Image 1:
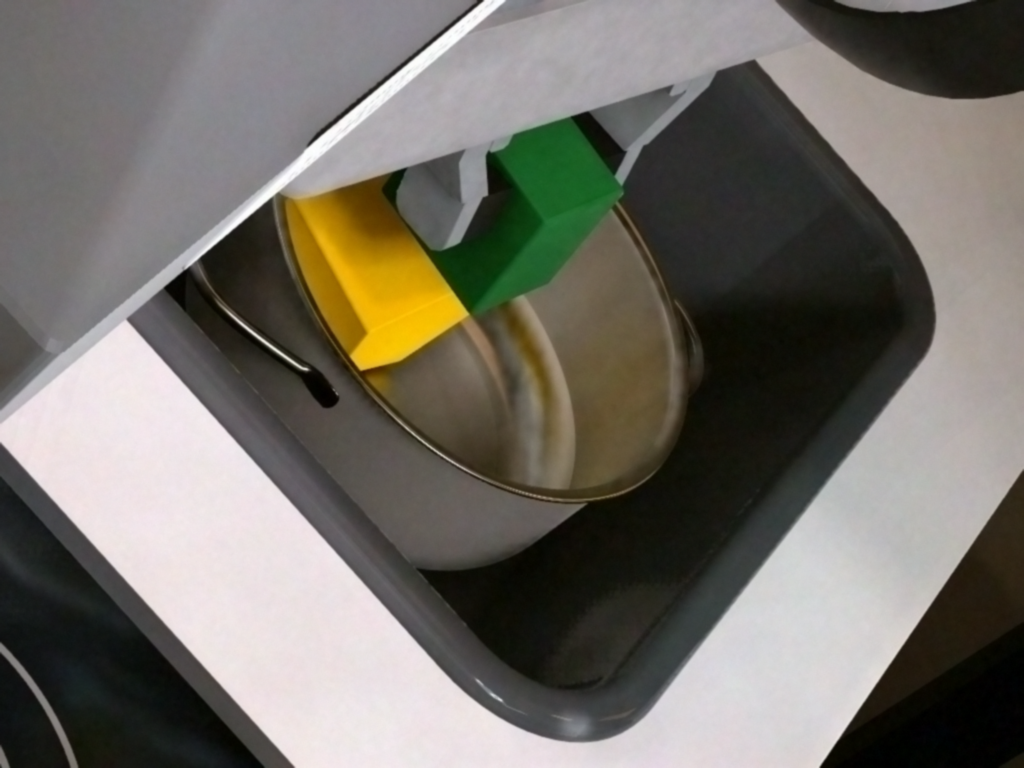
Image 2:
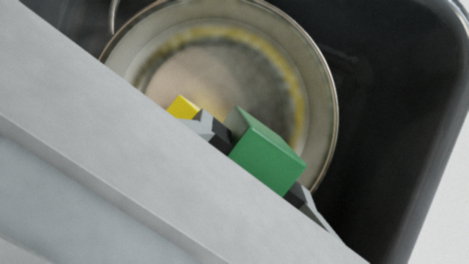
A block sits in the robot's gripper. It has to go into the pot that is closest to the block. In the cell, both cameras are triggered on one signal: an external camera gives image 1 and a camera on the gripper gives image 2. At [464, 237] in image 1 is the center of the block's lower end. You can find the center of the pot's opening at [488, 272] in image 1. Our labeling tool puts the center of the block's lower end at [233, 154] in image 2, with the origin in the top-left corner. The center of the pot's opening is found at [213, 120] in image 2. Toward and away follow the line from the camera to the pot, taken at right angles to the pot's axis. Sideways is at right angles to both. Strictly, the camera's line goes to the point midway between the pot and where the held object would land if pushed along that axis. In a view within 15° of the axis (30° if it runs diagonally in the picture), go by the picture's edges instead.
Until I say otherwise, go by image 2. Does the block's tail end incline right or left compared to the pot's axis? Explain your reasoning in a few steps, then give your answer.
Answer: Leading end at [233, 154]
10 mm back along its center line: [236, 161]
If it were straight, that would be at [235, 157]
The difference has a component of 2.0 px right
At about 2.39 px/mm, that's 2.0 / 2.39 = 0.8 mm
Its tail end leans asin(0.8 / 10) = 5° that way, so its leading end points left
Final answer: right

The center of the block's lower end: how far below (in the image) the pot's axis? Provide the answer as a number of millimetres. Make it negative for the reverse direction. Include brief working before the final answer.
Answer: Leading end at [233, 154], pot at [213, 120]
Gap along the axis ≈ 12.0 mm
Pushed straight in, it lands at [232, 150]
Its miss has a component of 29.7 px down in the image
Scale that way ≈ 2.1 px/mm
Offset = 29.7 / 2.1 = 14.1 mm
Final answer: +14.1

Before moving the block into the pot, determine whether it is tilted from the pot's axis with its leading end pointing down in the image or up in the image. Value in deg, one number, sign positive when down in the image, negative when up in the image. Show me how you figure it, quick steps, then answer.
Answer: Leading end at [233, 154]
10 mm back along its center line: [236, 161]
If it were straight, that would be at [235, 157]
The difference has a component of 4.1 px down in the image
At about 2.37 px/mm, that's 4.1 / 2.37 = 1.7 mm
Its tail end leans asin(1.7 / 10) = 10° that way, so its leading end points up in the image
Final answer: -10

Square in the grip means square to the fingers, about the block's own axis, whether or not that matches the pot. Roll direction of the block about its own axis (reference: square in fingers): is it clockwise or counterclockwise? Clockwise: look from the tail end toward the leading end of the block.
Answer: counterclockwise
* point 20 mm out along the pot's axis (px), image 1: [541, 227]
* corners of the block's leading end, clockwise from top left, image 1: [378, 189], [458, 158], [549, 284], [470, 318]
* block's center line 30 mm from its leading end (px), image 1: [523, 162]
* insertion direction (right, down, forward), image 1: [-0.61, 0.49, 0.62]
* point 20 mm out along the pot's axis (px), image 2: [212, 123]
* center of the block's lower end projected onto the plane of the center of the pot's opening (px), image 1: [433, 264]

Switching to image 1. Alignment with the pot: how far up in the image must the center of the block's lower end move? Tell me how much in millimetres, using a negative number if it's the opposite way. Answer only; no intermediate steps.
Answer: -9.8

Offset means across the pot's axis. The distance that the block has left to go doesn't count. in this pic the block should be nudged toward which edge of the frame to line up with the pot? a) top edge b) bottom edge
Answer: b
